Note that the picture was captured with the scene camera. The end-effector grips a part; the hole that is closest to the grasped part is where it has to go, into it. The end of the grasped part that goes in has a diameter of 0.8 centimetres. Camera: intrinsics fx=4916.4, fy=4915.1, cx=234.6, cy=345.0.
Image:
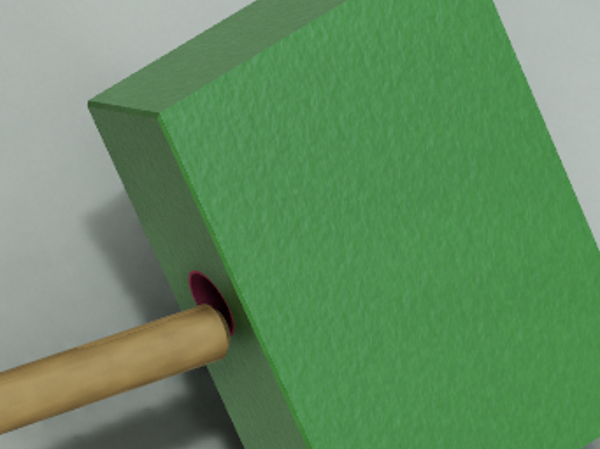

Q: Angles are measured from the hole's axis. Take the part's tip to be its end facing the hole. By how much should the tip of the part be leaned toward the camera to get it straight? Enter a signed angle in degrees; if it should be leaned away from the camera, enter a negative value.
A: 5.1°
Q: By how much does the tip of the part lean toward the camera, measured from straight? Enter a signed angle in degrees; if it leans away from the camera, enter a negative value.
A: -5.1°
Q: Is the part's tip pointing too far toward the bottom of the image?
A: Yes
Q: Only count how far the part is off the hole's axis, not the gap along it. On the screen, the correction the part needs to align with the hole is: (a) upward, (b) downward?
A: (a) upward
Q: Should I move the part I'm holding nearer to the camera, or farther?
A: I should move it farther.
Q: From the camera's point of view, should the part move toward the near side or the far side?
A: Toward the far side.
